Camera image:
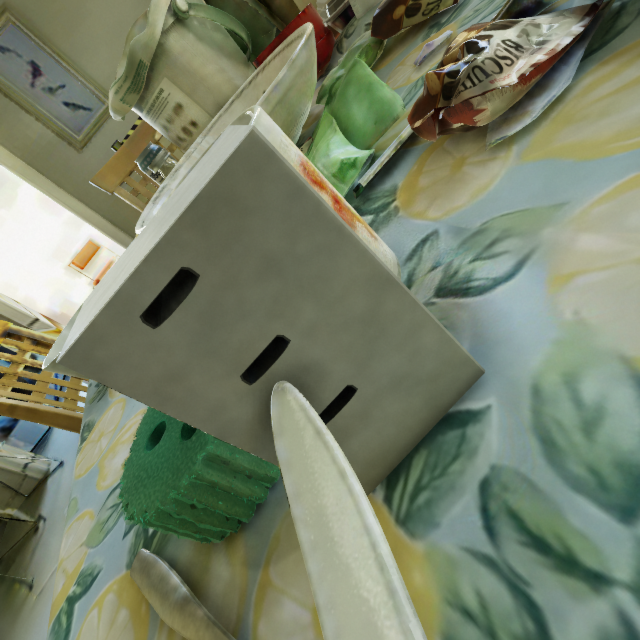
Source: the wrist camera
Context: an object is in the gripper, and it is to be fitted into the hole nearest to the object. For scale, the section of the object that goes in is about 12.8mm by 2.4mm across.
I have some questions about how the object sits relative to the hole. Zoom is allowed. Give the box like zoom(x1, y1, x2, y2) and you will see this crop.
zoom(130, 290, 390, 550)
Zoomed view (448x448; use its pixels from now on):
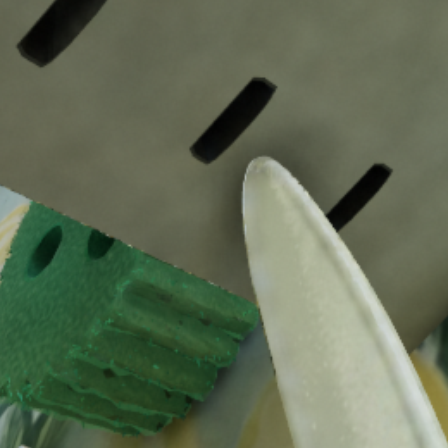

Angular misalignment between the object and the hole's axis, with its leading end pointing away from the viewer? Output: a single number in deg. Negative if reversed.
-1

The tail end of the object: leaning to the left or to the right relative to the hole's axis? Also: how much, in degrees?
Left, 1°

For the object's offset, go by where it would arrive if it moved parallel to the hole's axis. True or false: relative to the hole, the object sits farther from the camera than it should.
True

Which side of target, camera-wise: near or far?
Far.

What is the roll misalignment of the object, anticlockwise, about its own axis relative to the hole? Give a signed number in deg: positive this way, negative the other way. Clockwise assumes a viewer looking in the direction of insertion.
-6

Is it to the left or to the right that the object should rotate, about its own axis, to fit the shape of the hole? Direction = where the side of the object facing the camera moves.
Left

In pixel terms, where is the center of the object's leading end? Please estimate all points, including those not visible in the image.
(255, 161)

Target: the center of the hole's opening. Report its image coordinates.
(233, 121)

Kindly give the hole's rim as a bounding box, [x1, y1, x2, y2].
[193, 80, 272, 159]

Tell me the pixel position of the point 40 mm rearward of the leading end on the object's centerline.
(344, 390)

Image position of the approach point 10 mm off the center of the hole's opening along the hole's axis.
(249, 157)

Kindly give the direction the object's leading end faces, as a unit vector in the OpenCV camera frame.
[-0.32, -0.45, 0.84]

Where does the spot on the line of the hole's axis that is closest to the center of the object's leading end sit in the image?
(237, 129)

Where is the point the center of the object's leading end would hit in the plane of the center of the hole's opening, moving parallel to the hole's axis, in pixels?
(251, 152)
